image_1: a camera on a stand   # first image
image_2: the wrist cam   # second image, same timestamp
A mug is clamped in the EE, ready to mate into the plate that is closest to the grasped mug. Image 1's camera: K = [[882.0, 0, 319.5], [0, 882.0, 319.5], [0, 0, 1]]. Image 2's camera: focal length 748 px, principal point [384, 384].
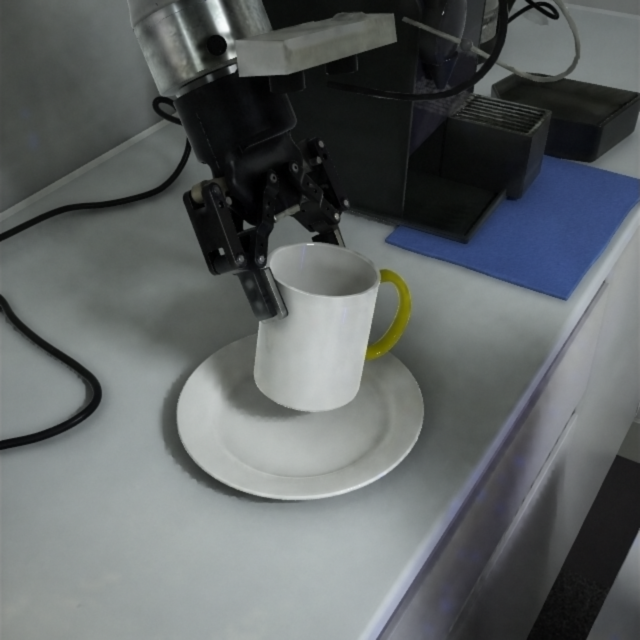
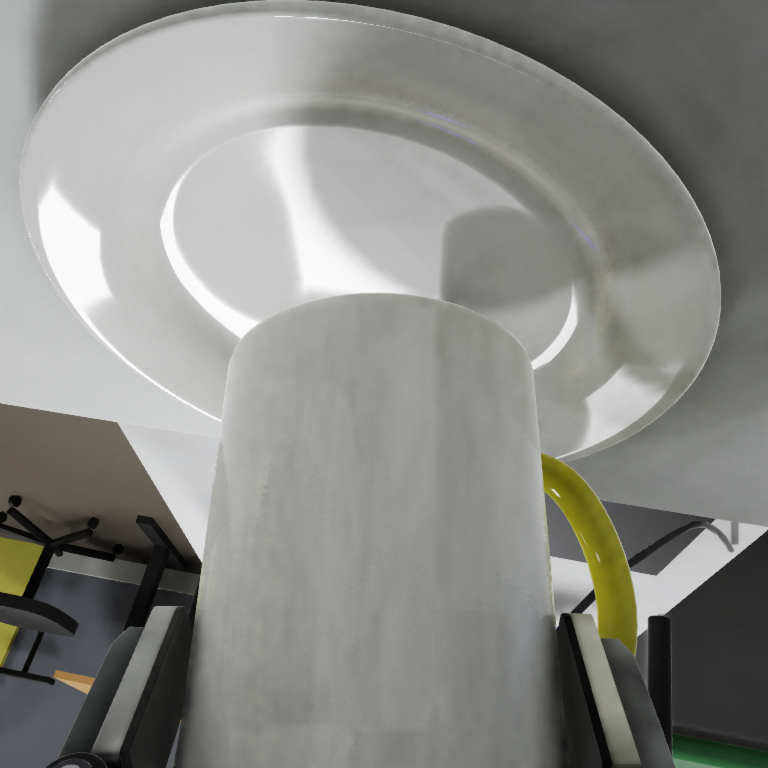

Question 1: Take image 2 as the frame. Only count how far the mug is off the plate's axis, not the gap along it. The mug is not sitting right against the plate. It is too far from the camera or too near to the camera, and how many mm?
Too near to the camera, by 2.0 mm.
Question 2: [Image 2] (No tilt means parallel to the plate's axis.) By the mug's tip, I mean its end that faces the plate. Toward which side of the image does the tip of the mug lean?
Left
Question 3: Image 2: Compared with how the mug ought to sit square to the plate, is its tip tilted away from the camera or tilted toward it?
Toward it
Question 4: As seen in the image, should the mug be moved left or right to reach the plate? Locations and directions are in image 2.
Left
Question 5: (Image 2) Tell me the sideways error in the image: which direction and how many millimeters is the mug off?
Right, 9.5 mm
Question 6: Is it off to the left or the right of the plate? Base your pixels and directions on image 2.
right
